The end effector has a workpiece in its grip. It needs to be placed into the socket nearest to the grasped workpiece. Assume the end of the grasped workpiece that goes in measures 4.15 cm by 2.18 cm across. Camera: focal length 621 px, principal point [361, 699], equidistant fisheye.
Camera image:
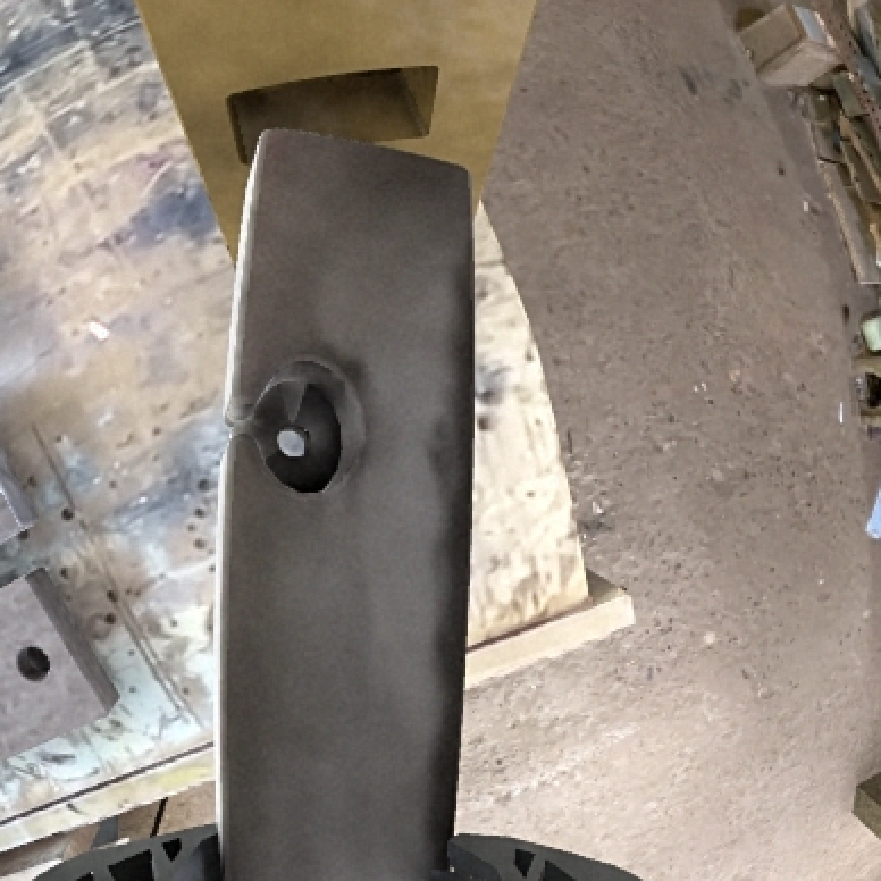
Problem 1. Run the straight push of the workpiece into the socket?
Not yet. Tilt the workpiece's tail end 14° right, pivoting on its leading end. Turn it 16° counterclockwise, as seen from its tail end. Then push it straight in.
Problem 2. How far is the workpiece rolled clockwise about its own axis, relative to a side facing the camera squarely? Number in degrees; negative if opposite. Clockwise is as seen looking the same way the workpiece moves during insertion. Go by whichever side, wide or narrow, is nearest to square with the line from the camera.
14
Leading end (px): [353, 168]
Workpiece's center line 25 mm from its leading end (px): [349, 265]
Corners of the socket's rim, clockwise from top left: [221, 96], [439, 65], [429, 136], [241, 166]
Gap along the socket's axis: 19.1 mm
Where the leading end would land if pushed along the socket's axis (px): [334, 112]
